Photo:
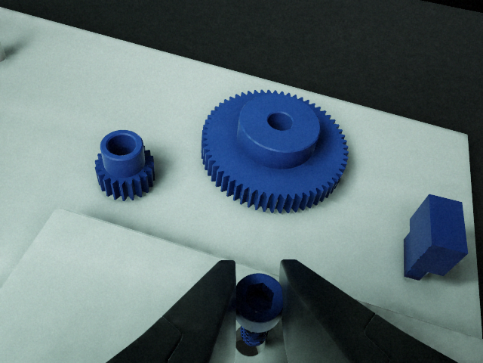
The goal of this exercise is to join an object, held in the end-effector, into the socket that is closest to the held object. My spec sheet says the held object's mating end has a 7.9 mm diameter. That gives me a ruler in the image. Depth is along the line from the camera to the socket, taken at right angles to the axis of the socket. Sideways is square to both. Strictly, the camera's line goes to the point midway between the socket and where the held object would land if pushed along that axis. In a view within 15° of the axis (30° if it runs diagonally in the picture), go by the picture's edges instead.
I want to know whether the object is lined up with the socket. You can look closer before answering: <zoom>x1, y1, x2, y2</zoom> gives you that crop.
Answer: <zoom>190, 263, 290, 363</zoom>
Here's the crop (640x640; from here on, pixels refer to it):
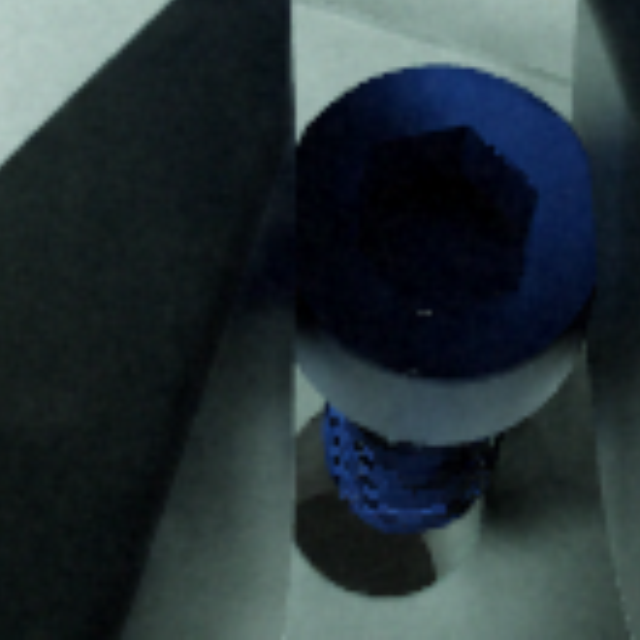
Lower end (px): [409, 443]
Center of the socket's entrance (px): [382, 491]
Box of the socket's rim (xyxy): [283, 393, 480, 595]
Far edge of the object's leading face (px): [440, 361]
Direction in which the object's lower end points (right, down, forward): [-0.02, 0.59, 0.81]
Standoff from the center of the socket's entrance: 2.4 mm
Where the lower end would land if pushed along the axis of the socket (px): [402, 460]
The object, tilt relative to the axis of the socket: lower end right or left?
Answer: Right
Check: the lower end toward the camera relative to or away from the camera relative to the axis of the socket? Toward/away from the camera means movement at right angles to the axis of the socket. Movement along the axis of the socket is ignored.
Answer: Away
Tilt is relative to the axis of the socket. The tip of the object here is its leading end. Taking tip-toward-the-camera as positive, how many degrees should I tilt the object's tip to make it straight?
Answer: 3.7 degrees
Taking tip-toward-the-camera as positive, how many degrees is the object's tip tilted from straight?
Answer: -3.7 degrees
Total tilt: 5.4°
